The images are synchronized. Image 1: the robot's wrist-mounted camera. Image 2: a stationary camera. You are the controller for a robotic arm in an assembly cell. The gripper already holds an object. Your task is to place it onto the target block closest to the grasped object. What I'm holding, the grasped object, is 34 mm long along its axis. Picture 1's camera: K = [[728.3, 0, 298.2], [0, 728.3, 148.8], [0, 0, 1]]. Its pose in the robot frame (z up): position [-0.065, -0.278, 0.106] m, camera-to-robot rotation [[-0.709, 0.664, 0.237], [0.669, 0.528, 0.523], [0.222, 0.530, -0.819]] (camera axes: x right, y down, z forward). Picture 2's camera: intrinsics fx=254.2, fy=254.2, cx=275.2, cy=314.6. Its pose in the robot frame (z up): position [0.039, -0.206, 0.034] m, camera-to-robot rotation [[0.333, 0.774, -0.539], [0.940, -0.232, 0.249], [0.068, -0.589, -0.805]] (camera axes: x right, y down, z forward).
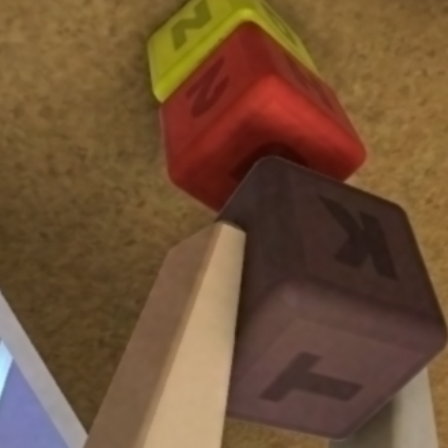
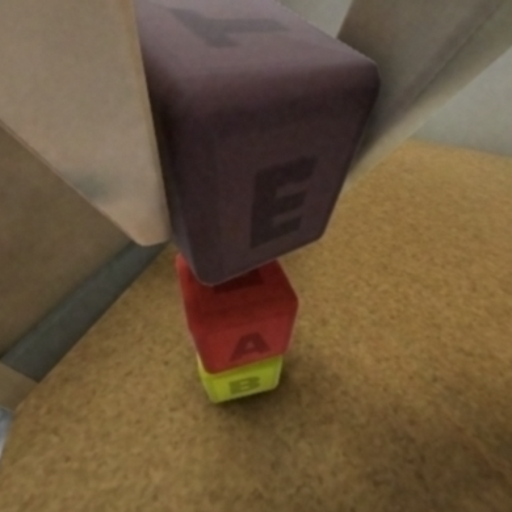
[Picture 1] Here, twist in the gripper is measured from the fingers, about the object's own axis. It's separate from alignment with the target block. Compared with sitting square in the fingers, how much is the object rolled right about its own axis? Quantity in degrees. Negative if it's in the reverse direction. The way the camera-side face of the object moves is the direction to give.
-6
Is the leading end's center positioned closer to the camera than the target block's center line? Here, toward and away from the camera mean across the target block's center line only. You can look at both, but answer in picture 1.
No
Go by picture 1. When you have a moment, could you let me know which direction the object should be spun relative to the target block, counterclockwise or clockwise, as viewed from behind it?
Clockwise
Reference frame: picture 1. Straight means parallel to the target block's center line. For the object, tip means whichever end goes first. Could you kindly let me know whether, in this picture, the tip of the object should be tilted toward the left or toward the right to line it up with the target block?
The tip should be tilted toward the left.
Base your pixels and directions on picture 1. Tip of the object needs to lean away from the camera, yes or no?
Yes
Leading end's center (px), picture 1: (292, 232)
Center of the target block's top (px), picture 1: (272, 171)
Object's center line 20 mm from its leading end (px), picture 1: (307, 311)
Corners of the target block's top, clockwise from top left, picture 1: (168, 182), (273, 79), (370, 161), (271, 250)
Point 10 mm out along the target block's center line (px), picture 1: (281, 198)
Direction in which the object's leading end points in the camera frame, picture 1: [-0.14, -0.63, 0.77]
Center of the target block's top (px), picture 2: (234, 273)
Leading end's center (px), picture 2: (235, 220)
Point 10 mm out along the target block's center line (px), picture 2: (232, 249)
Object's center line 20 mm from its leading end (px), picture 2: (234, 135)
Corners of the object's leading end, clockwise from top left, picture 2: (145, 199), (255, 170), (322, 241), (206, 293)
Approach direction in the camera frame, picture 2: [-0.07, 0.59, 0.80]
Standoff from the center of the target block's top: 19.6 mm
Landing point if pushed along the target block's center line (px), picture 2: (238, 275)
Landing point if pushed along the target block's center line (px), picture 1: (273, 177)
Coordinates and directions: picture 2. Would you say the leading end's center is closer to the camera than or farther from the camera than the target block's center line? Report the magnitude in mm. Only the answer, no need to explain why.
0.7 mm closer
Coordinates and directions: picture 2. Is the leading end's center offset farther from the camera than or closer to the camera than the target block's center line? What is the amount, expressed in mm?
0.7 mm closer
